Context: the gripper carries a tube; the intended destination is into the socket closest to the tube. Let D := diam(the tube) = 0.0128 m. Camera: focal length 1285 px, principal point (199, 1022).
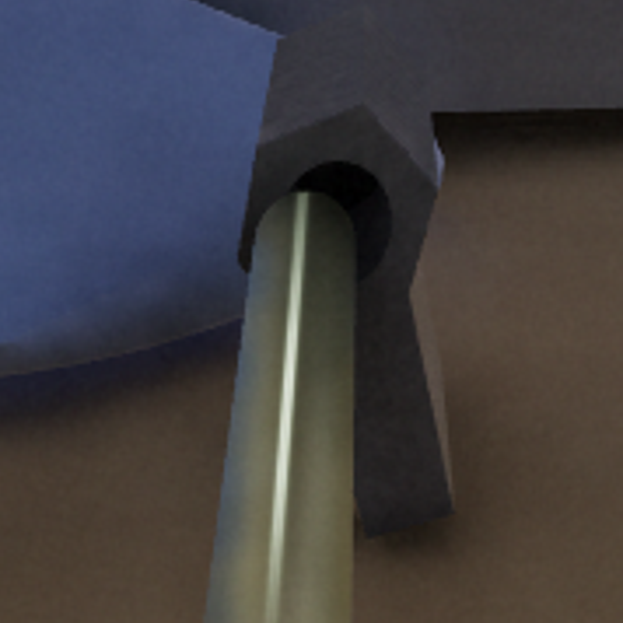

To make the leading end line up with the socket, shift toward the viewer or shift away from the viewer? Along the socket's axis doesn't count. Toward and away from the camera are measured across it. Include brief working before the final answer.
Leading end at (304, 247), socket at (334, 227)
Gap along the axis ≈ 2.3 mm
Pushed straight in, it lands at (305, 241)
Its miss has a component of 15.5 px away from the viewer
Scale that way ≈ 8.87 px/mm
Offset = 15.5 / 8.87 = 1.7 mm
Answer: toward

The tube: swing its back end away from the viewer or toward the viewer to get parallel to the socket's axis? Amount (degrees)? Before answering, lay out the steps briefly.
If it were straight, the tube would be seen about 17° from end-on
It's seen about 20° from end-on
Its back end leans 20 - 17 = 3° away from the viewer, so its leading end points toward the viewer
Answer: toward, 3°

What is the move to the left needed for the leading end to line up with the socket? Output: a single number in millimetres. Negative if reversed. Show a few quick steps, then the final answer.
Leading end at (304, 247), socket at (334, 227)
Gap along the axis ≈ 2.3 mm
Pushed straight in, it lands at (305, 241)
Its miss has a component of 28.4 px to the left
Scale that way ≈ 7.9 px/mm
Offset = 28.4 / 7.9 = 3.6 mm
Answer: -3.6

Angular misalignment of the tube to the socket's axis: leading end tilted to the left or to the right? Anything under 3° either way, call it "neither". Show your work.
Leading end at (304, 247)
50 mm back along its center line: (290, 446)
If it were straight, that would be at (287, 422)
The difference has a component of 4.2 px to the right
At about 9.89 px/mm, that's 4.2 / 9.89 = 0.4 mm
Its back end leans asin(0.4 / 50) = 0° that way
Answer: neither
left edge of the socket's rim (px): (277, 224)
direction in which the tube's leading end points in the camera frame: [0.08, -0.78, 0.62]
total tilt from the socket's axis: 3°
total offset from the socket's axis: 4.0 mm
